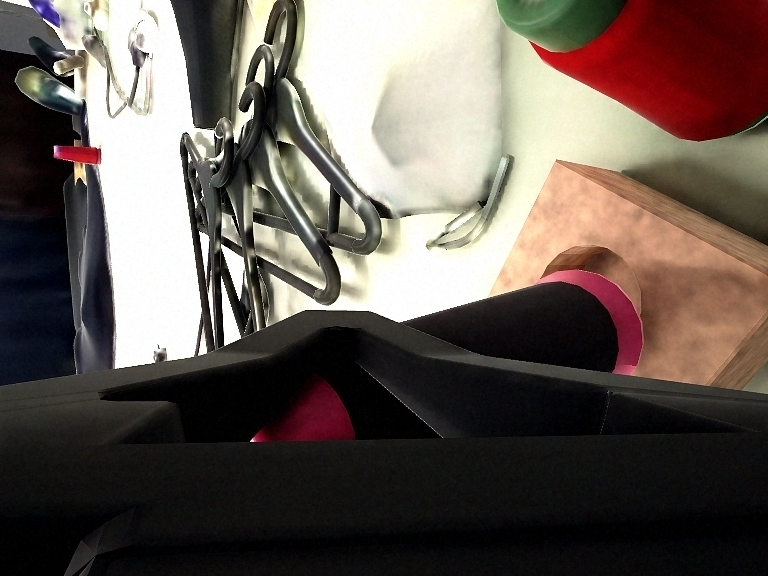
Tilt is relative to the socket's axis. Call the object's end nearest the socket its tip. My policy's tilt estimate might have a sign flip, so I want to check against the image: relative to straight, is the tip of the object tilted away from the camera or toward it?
The tip is tilted away from the camera.
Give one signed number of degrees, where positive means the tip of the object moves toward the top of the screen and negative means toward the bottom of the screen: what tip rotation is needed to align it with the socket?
-7
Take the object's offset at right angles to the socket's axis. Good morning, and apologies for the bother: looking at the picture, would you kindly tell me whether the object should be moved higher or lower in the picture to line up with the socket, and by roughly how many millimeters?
Higher, by 9.7 mm
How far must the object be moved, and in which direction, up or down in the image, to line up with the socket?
9.7 mm up
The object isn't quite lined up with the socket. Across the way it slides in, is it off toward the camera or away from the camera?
toward
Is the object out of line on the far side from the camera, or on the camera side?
On the camera side, 9.2 mm.
